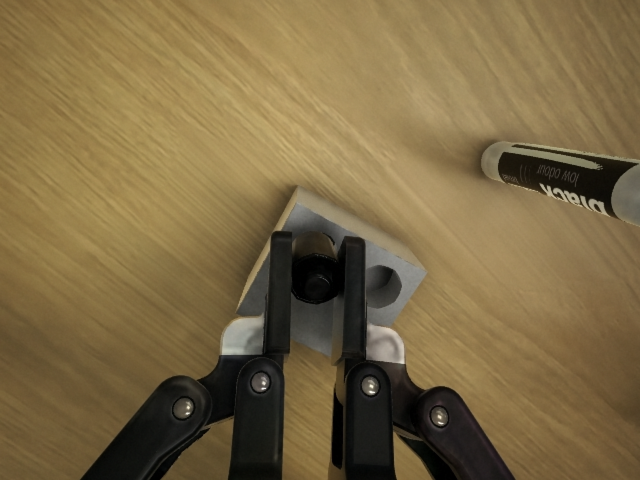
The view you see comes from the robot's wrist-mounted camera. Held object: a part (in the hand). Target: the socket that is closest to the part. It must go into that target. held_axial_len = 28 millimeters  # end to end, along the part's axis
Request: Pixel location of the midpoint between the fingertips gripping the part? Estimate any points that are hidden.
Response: [317, 244]

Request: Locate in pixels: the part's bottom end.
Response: [312, 250]

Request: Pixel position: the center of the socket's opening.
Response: [314, 254]

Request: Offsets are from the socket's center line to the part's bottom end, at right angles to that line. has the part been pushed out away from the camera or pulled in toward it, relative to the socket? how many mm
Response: pulled in toward the camera, 4.0 mm

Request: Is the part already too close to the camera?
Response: Yes

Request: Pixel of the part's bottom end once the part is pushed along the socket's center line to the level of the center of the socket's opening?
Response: [311, 244]

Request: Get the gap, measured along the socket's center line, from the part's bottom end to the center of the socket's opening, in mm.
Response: 7.3 mm

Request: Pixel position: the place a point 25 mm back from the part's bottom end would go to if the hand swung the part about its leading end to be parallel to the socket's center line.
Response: [313, 277]

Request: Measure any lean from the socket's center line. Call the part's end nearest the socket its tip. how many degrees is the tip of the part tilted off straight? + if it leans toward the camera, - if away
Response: +5°

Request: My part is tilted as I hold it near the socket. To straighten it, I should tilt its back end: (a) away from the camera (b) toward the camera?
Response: b
